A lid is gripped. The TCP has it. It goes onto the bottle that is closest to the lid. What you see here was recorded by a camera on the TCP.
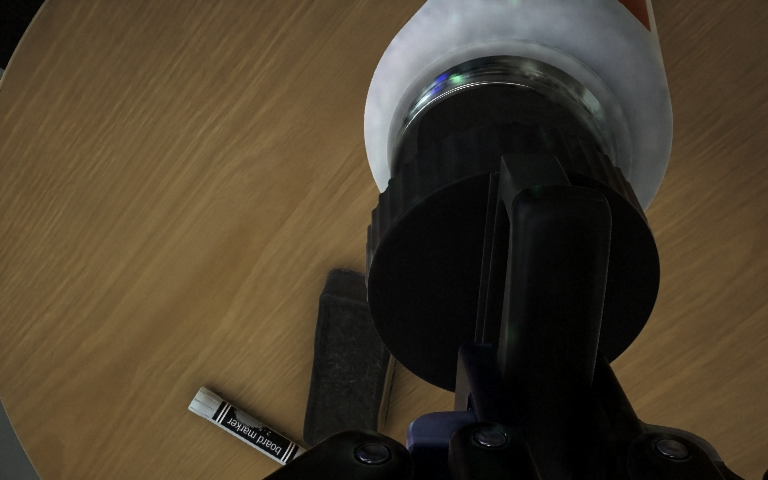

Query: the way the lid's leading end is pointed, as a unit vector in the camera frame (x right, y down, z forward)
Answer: [0.00, -0.55, 0.83]
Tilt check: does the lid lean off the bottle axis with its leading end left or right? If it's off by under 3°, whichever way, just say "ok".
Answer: Left
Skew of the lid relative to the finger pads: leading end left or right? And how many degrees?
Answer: Left, 2°
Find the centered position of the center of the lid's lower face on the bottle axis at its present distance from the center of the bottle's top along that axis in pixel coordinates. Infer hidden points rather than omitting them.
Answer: (491, 204)
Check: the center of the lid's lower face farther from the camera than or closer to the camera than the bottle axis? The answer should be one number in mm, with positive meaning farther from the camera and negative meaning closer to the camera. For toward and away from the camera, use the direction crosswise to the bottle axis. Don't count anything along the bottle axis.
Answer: 10
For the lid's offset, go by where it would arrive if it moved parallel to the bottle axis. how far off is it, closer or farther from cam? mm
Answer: farther, 10 mm
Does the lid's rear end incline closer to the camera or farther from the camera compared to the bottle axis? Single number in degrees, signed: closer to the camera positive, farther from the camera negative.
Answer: -3
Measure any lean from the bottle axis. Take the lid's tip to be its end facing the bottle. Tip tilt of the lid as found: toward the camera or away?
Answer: As found, the tip is tilted 3° toward the camera.
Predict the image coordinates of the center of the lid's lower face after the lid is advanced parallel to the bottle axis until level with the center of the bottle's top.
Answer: (506, 225)
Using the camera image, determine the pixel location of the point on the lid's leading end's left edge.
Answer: (367, 225)
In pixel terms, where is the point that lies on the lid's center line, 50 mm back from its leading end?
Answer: (529, 381)
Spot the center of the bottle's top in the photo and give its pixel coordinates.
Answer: (496, 187)
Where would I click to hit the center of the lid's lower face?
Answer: (501, 244)
